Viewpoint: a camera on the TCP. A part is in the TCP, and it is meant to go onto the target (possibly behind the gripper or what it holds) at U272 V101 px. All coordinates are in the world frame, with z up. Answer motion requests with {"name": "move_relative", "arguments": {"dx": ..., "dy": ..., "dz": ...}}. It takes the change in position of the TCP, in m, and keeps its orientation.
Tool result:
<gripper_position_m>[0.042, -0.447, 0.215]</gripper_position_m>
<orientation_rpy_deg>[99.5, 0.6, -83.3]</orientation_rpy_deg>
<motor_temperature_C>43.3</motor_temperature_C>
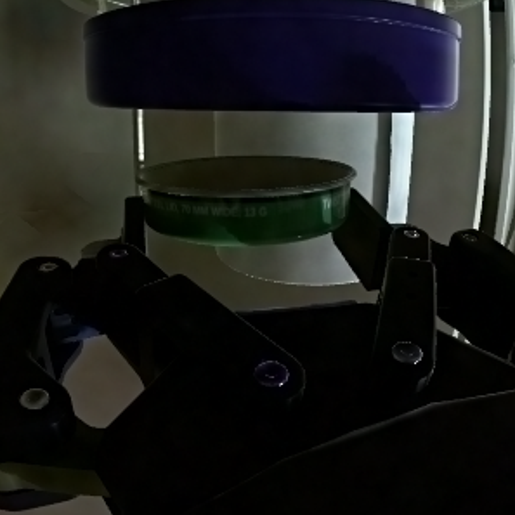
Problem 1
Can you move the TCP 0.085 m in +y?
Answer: {"name": "move_relative", "arguments": {"dx": 0.000, "dy": 0.085, "dz": 0.000}}
